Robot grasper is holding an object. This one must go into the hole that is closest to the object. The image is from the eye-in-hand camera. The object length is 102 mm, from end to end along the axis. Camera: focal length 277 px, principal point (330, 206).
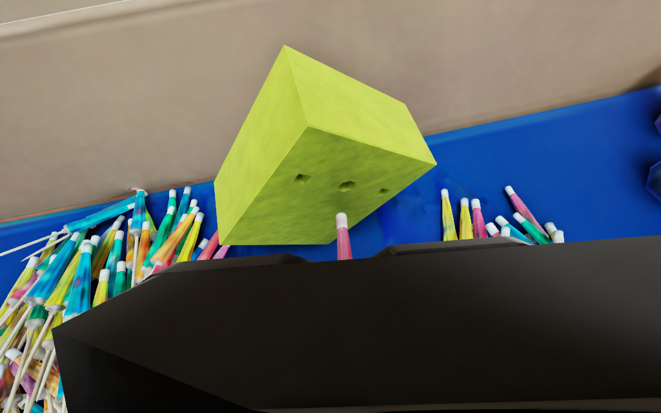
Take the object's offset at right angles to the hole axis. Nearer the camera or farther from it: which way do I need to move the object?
Farther from it.
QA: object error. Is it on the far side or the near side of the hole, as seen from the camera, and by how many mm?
Near side, 4.6 mm
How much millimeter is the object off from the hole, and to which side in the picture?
6.8 mm to the left
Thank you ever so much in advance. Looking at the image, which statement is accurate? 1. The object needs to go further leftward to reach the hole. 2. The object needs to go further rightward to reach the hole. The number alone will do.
2
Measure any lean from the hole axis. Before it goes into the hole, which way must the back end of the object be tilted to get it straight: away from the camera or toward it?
The back end must be tilted 7° away from the camera.
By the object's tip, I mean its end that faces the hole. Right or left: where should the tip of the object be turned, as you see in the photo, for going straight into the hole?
left
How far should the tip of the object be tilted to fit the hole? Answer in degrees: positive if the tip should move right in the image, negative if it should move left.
-10°
